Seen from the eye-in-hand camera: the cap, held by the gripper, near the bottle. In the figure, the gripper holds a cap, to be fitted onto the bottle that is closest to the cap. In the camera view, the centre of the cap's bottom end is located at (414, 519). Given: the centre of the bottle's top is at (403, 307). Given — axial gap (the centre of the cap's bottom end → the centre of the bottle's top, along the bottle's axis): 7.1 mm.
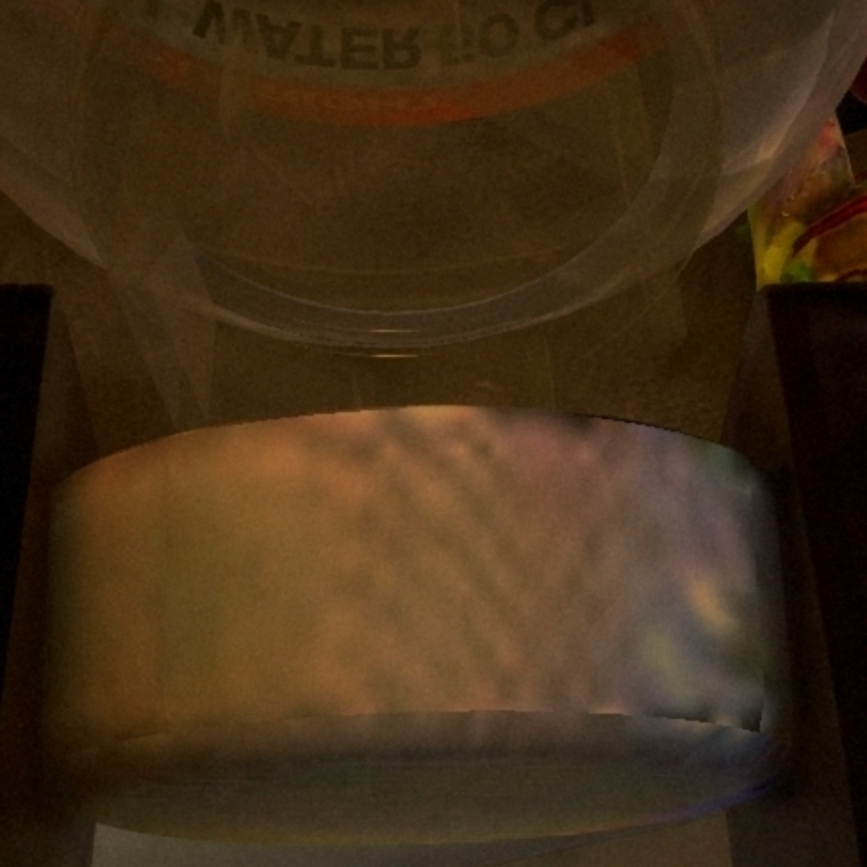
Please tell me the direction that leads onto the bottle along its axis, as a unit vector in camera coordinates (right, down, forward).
[-0.06, -0.64, 0.77]

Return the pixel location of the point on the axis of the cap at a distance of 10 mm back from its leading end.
(419, 779)

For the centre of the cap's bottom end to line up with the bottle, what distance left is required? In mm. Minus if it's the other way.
0.2

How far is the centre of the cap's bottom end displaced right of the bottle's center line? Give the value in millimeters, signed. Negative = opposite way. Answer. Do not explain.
0.2

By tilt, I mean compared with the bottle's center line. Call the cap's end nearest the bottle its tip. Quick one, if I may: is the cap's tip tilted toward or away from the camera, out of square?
Toward

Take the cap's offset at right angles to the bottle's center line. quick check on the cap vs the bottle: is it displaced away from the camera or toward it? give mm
away from the camera, 4.8 mm

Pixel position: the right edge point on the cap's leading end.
(780, 509)

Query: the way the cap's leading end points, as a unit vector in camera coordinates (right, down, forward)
[-0.03, -0.91, 0.41]

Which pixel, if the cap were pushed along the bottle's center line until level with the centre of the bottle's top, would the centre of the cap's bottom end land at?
(410, 391)
